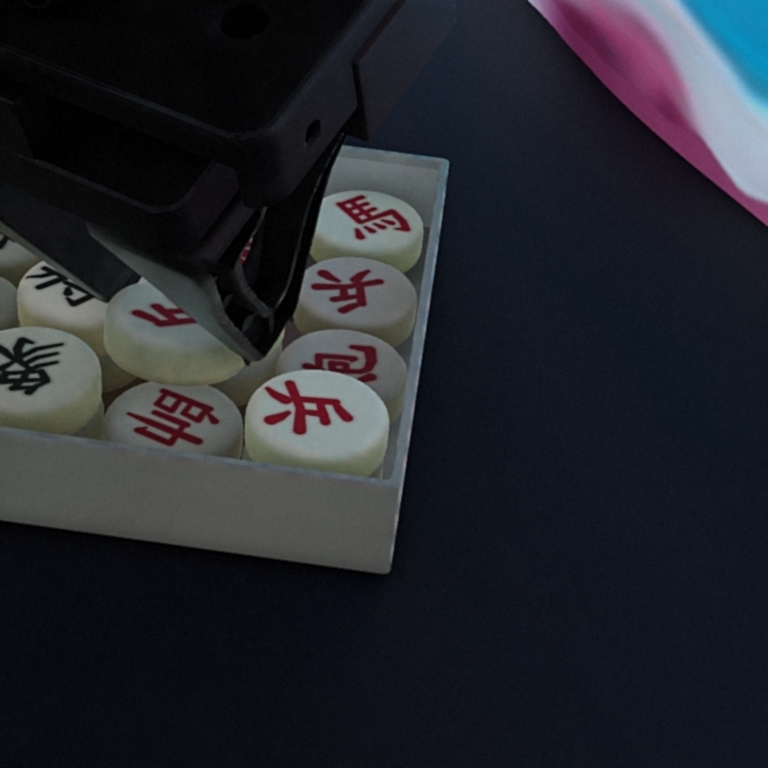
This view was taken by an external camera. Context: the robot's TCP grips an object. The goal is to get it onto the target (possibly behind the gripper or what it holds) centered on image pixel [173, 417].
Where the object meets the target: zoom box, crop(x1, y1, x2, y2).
crop(0, 210, 280, 490)
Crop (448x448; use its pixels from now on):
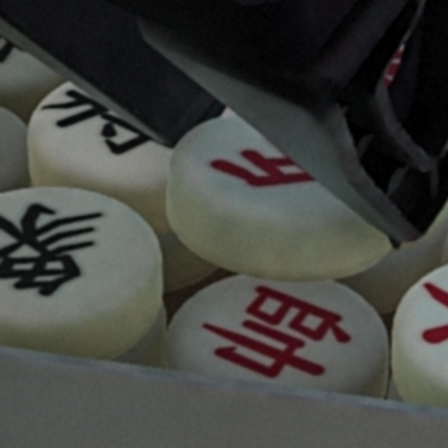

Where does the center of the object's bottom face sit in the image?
(281, 228)

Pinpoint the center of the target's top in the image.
(277, 332)

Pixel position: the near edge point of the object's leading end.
(282, 288)

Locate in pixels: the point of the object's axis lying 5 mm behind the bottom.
(285, 191)

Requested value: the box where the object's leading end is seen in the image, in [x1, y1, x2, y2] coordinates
[165, 172, 394, 289]

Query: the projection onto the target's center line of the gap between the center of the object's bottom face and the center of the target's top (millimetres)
15

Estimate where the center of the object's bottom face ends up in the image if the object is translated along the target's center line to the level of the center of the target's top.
(279, 332)

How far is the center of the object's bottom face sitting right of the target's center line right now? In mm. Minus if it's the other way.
0

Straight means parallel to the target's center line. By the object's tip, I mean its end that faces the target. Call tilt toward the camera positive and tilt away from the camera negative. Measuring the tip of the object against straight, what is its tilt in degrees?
+7°

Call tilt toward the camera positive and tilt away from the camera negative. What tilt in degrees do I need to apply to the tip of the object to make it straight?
-7°

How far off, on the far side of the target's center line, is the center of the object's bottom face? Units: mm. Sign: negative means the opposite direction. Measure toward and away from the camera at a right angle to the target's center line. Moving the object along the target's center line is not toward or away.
0

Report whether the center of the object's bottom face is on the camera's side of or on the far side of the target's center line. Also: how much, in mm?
0 mm

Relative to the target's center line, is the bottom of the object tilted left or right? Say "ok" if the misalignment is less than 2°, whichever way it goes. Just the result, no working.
left
